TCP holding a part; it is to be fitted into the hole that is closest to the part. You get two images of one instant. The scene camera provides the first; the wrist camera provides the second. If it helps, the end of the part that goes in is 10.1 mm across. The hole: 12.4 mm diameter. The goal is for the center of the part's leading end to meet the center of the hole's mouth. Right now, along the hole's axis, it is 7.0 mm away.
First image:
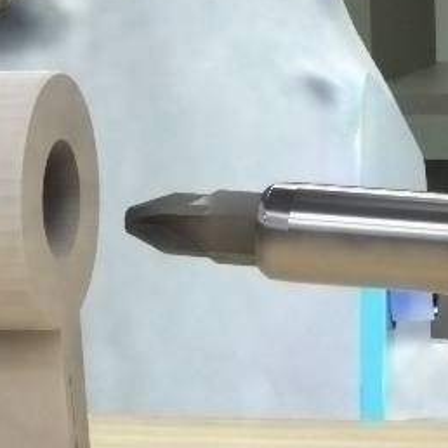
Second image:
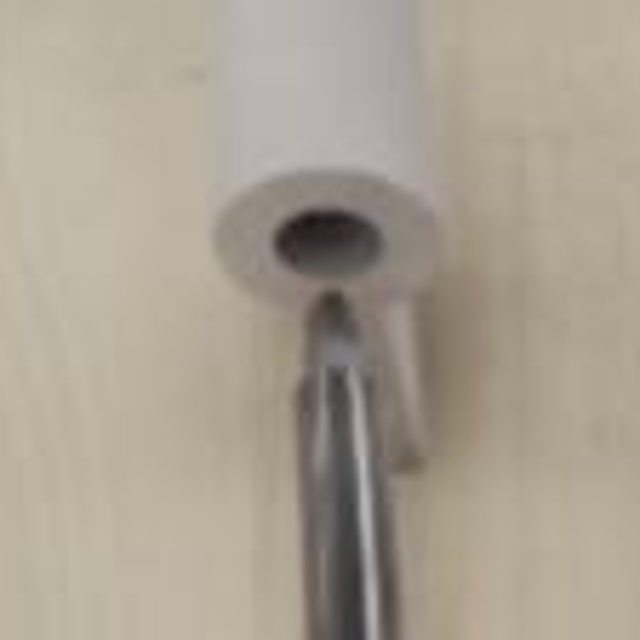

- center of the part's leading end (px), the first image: [127, 219]
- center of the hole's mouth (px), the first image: [61, 200]
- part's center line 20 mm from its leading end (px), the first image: [320, 234]
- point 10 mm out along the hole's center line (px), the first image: [156, 200]
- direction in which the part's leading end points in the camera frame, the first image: [-0.97, -0.07, 0.24]
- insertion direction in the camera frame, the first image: [-0.96, 0.00, 0.27]
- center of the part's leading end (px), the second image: [329, 296]
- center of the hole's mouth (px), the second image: [329, 244]
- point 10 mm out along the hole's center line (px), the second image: [332, 302]
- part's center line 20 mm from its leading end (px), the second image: [341, 429]
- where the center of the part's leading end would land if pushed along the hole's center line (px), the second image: [327, 256]
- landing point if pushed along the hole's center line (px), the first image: [61, 219]

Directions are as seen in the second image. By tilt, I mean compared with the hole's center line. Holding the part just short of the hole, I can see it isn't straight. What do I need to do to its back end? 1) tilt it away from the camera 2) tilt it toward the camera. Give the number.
2

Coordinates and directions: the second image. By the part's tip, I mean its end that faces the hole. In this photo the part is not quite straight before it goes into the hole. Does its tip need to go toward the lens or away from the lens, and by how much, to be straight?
Away from the lens, 4°

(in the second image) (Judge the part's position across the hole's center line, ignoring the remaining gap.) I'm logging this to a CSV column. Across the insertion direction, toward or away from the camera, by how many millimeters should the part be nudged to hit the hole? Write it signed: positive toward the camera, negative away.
2.0

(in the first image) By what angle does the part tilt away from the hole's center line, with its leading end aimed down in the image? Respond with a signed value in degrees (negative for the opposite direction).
-4

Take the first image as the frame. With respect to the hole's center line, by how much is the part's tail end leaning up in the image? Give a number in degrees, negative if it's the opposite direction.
-4

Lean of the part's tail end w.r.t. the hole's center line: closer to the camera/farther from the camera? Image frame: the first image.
farther

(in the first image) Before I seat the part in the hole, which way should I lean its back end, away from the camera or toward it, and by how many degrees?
Toward the camera, by 2 degrees.
